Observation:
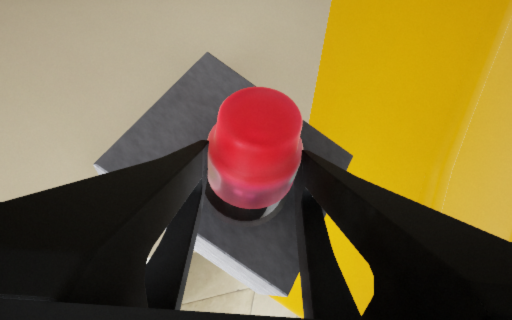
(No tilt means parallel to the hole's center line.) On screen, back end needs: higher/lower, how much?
Lower, 16°
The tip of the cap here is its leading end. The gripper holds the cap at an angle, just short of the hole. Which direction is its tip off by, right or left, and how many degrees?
Right, 10 degrees
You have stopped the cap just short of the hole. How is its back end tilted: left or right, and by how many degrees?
Left, 10°
